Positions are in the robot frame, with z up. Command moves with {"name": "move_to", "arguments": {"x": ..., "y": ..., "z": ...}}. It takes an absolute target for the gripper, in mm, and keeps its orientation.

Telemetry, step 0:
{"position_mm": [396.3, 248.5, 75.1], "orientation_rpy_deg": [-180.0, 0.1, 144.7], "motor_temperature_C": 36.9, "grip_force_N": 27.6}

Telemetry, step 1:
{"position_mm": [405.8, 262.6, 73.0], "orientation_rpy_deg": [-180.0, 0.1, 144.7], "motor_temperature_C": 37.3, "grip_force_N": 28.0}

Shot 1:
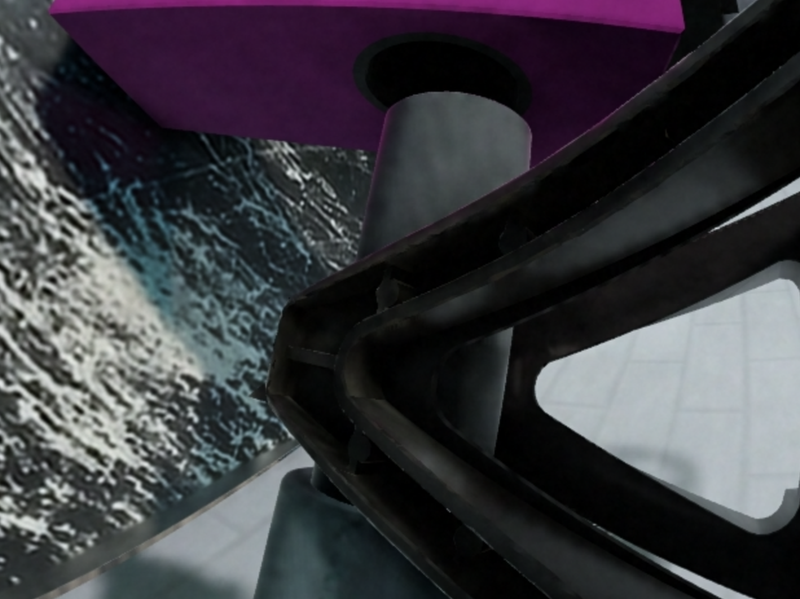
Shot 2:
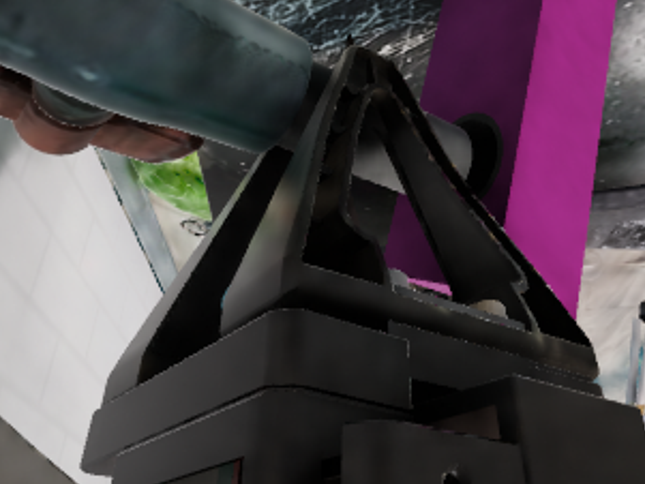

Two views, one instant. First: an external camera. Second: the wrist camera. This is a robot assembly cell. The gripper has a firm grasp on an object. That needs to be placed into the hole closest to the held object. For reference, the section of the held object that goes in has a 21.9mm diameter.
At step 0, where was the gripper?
[396.3, 248.5, 75.1]
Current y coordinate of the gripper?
262.6
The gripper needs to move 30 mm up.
{"name": "move_to", "arguments": {"x": 405.8, "y": 262.6, "z": 103.0}}
